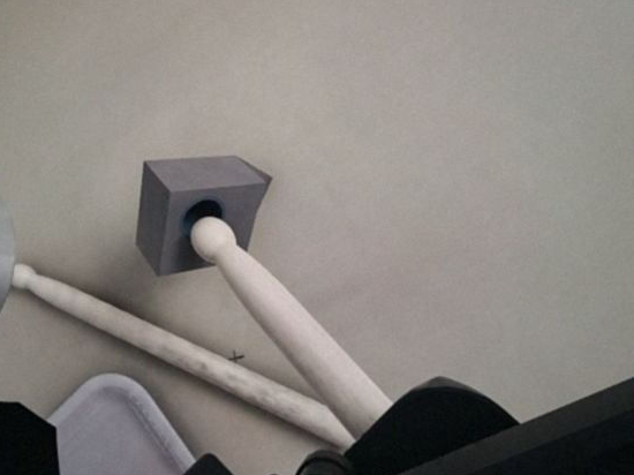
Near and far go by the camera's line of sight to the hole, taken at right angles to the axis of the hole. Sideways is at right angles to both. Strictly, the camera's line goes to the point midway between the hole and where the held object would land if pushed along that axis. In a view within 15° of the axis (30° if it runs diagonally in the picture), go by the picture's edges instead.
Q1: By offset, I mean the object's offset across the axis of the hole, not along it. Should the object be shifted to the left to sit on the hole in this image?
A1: No
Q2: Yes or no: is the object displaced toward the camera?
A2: Yes
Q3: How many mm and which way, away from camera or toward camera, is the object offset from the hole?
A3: 2 mm toward the camera.
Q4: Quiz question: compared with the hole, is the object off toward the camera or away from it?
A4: Toward it
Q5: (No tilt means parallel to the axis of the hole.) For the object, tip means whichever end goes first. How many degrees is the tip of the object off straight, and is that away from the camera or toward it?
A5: 7°, toward the camera
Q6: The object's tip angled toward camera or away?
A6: toward
